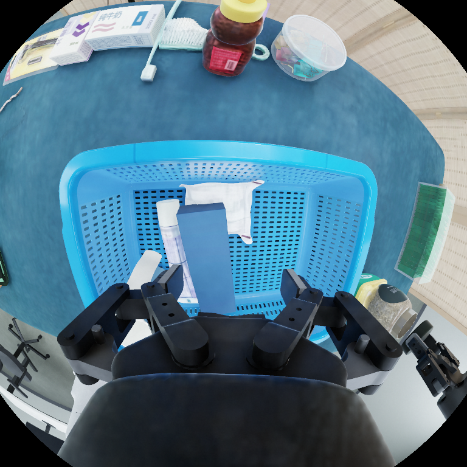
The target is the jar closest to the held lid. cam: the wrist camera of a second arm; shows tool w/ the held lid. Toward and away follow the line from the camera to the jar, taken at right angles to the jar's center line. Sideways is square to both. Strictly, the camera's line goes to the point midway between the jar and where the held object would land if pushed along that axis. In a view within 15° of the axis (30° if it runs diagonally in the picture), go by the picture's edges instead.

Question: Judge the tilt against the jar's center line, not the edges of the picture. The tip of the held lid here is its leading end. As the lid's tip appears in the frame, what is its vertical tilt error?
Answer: Tip tilted up
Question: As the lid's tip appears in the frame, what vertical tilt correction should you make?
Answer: Tip tilted down
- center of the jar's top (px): (407, 326)
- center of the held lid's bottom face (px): (414, 333)
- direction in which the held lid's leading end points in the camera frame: [-0.14, -0.42, 0.90]
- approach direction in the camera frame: [-0.18, -0.31, 0.94]
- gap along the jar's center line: 21.0 mm
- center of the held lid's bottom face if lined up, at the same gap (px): (415, 333)
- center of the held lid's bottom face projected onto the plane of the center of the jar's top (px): (406, 326)
